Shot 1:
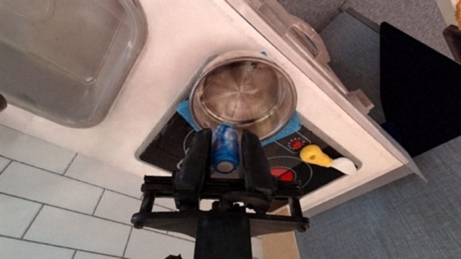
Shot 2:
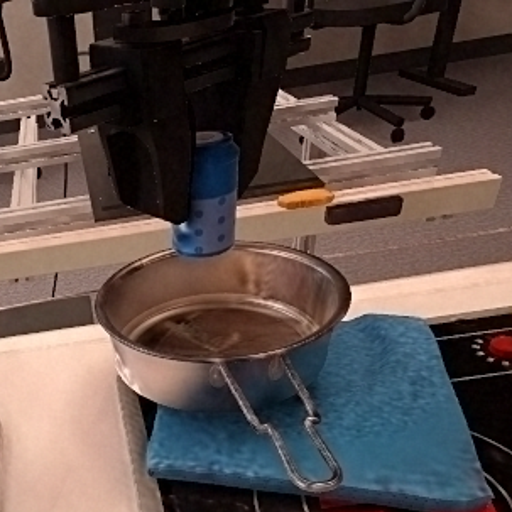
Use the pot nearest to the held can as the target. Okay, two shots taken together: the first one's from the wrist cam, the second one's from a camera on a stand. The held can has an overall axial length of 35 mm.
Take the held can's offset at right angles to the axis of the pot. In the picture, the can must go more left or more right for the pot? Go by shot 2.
More right
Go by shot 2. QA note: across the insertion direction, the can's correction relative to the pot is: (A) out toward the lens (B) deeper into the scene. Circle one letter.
B
